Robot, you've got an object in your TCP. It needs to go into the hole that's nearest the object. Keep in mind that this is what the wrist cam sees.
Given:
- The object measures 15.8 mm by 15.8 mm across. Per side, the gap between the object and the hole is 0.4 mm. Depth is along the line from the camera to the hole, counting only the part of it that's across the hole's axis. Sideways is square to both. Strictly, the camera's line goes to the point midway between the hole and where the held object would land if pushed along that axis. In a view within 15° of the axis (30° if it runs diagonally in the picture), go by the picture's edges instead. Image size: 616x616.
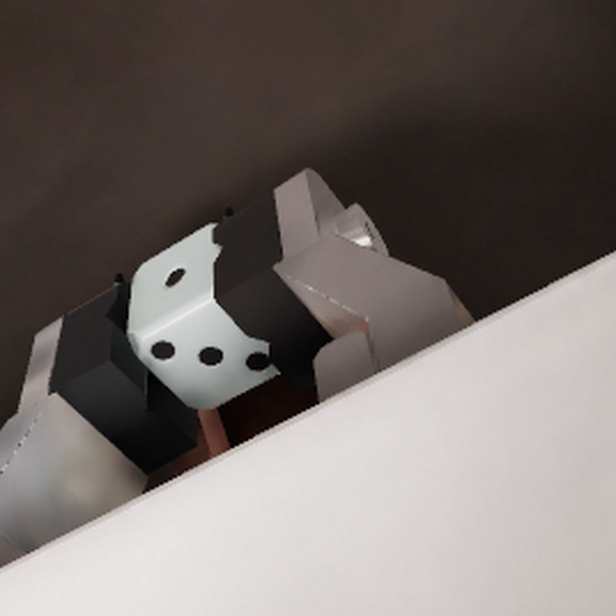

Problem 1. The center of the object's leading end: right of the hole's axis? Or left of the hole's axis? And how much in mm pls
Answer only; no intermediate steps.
2.6 mm right
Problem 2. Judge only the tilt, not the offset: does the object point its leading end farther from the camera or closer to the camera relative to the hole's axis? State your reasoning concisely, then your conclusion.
Leading end at (244, 352)
10 mm back along its center line: (201, 304)
If it were straight, that would be at (211, 315)
The difference has a component of 16.9 px farther from the camera
At about 5.88 px/mm, that's 16.9 / 5.88 = 2.9 mm
Its rear end leans asin(2.9 / 10) = 17° that way, so its leading end points closer to the camera
Answer: Closer
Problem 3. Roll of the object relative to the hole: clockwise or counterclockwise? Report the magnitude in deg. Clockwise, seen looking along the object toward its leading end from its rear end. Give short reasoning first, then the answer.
Across its leading end, its midline runs from (197, 377) to (294, 325)
Matched to the hole, that would run from (197, 383) to (292, 319)
So it's rolled about 9° clockwise
Answer: 9 deg clockwise
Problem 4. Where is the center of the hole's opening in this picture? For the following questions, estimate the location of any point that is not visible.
(249, 384)
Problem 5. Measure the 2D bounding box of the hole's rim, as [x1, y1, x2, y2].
[183, 310, 324, 466]
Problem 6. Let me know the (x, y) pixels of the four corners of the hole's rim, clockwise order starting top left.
(183, 367), (281, 310), (324, 404), (215, 466)
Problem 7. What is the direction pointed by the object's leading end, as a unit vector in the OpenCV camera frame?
[0.58, 0.71, 0.39]
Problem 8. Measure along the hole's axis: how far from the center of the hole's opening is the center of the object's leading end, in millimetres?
5.8 mm
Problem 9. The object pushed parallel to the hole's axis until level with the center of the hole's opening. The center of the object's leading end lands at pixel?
(262, 371)
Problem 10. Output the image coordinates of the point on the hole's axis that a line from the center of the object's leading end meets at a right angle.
(231, 365)
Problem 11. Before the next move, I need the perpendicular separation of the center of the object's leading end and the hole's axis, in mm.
2.6
